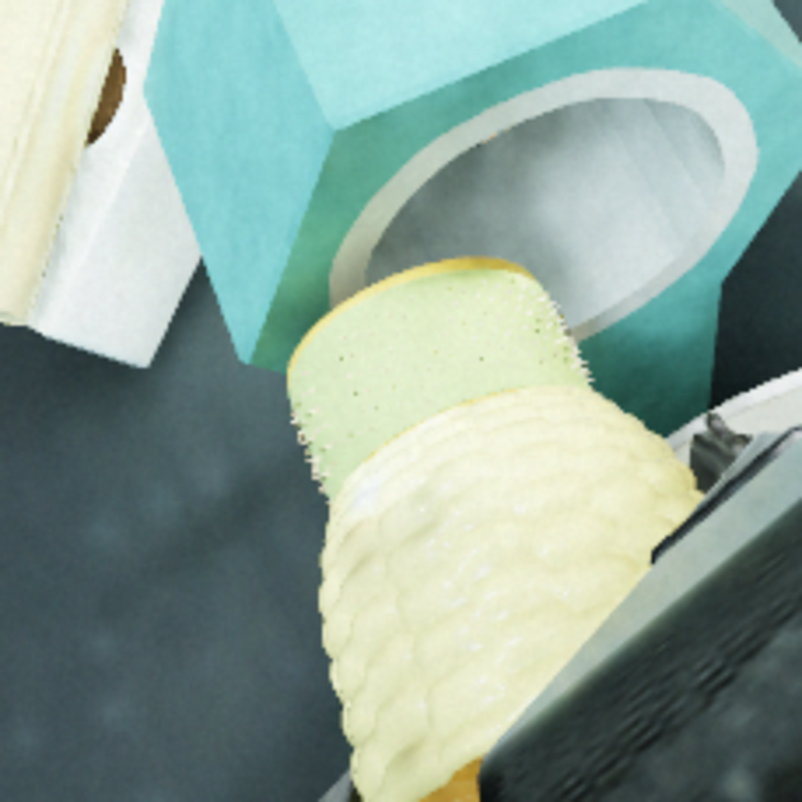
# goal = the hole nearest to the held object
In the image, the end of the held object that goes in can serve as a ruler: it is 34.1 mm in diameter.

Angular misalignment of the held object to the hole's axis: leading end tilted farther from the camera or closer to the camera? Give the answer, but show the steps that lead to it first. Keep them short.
If it were straight, the held object would be seen about 59° from end-on
It's seen about 62° from end-on
Its back end leans 62 - 59 = 3° farther from the camera, so its leading end points closer to the camera
So: Closer

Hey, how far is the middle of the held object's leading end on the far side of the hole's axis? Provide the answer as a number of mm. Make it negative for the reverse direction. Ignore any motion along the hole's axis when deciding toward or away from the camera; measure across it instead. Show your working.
Leading end at (414, 338), hole at (548, 236)
Gap along the axis ≈ 2.0 mm
Pushed straight in, it lands at (406, 321)
Its miss has a component of 14.6 px farther from the camera
Scale that way ≈ 5.83 px/mm
Offset = 14.6 / 5.83 = 2.5 mm
So: 2.5

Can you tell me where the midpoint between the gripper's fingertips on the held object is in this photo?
(573, 642)

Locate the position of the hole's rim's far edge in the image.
(581, 324)

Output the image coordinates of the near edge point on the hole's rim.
(506, 126)

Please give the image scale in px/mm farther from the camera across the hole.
6.0

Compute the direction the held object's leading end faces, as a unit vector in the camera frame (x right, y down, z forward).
[-0.37, -0.80, 0.47]
